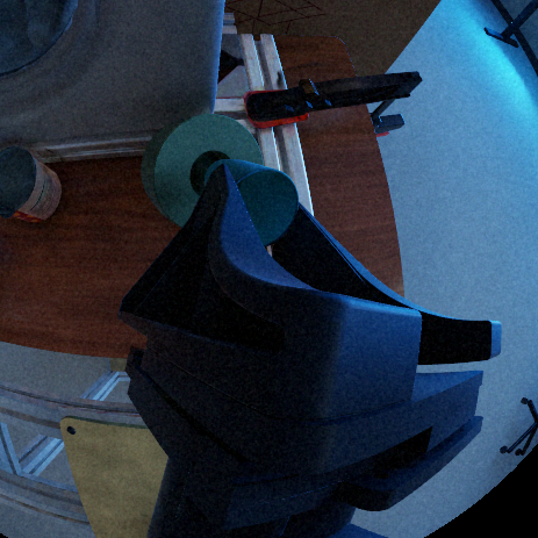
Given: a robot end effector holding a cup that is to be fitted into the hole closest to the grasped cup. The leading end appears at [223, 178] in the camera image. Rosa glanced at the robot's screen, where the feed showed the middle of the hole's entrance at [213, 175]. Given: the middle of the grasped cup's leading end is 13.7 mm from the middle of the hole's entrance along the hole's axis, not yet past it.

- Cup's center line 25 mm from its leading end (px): [238, 191]
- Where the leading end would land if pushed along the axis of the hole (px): [214, 175]

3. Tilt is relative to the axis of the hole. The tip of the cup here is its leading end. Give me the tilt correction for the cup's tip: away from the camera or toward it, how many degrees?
Toward the camera, 5°

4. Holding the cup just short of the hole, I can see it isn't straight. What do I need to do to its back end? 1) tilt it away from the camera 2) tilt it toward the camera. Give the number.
1

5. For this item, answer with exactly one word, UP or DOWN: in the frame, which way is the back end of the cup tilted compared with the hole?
DOWN

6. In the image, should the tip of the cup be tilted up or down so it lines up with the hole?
down

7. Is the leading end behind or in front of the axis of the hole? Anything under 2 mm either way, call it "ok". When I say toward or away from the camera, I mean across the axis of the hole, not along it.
ok

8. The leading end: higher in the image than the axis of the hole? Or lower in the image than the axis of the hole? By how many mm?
0.1 mm lower

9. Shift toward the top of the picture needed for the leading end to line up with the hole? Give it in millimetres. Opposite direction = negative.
0.1
